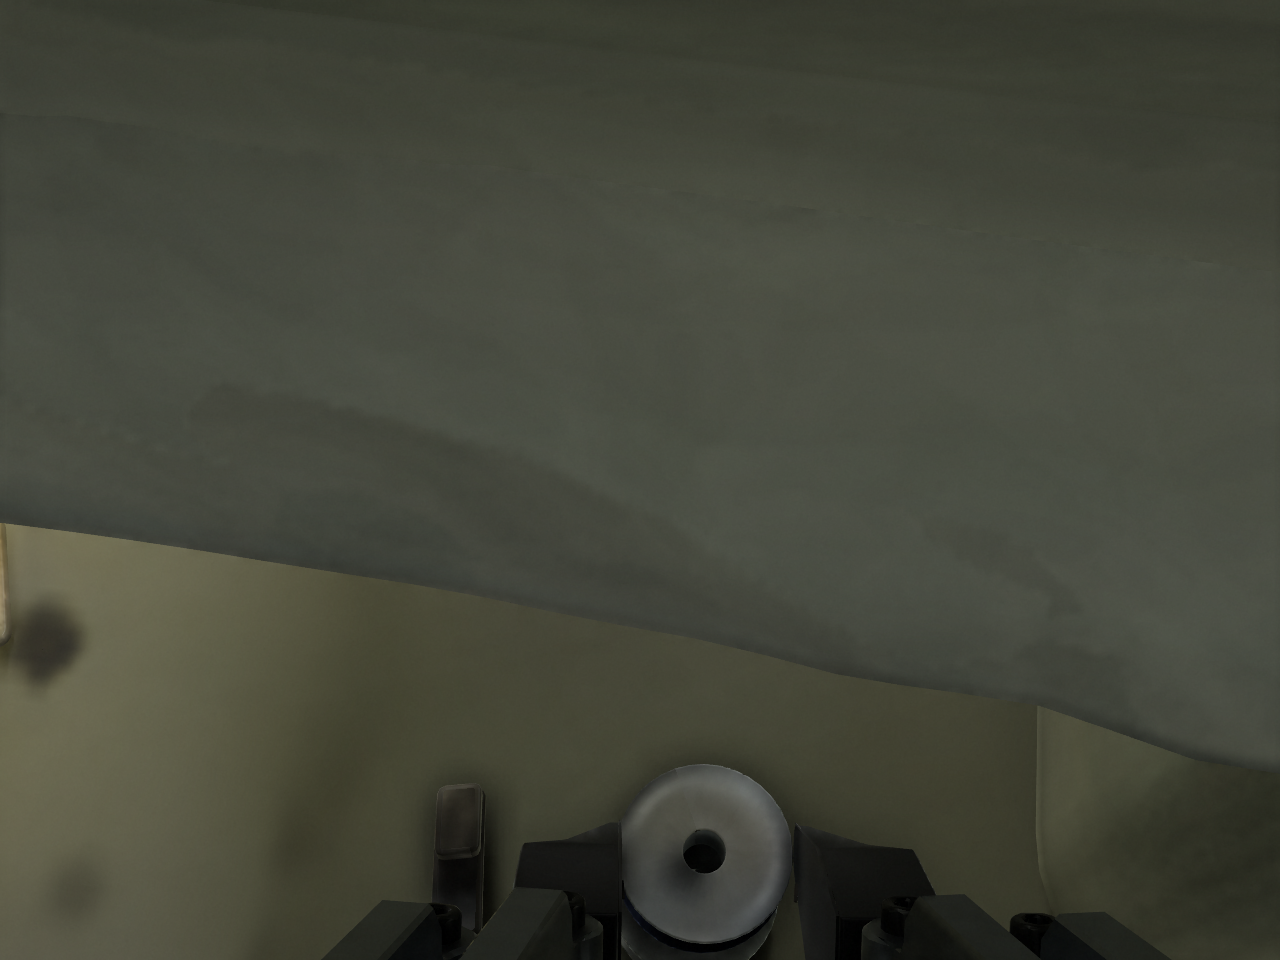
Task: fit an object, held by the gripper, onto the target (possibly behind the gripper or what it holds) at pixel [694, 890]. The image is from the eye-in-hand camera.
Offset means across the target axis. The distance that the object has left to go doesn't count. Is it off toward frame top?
Yes
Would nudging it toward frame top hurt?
Yes
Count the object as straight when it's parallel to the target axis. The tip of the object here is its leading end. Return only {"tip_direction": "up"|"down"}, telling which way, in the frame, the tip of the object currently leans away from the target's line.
{"tip_direction": "down"}
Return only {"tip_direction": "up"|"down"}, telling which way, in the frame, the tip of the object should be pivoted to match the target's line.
{"tip_direction": "up"}
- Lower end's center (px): (701,865)
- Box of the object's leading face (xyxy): [616, 781, 785, 953]
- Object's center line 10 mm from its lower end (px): (704,852)
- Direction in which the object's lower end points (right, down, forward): [-0.01, 0.42, 0.91]
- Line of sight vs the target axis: 9°
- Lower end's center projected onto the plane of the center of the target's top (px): (700,867)
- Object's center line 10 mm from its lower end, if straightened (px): (705,854)
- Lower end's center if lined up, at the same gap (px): (695,888)
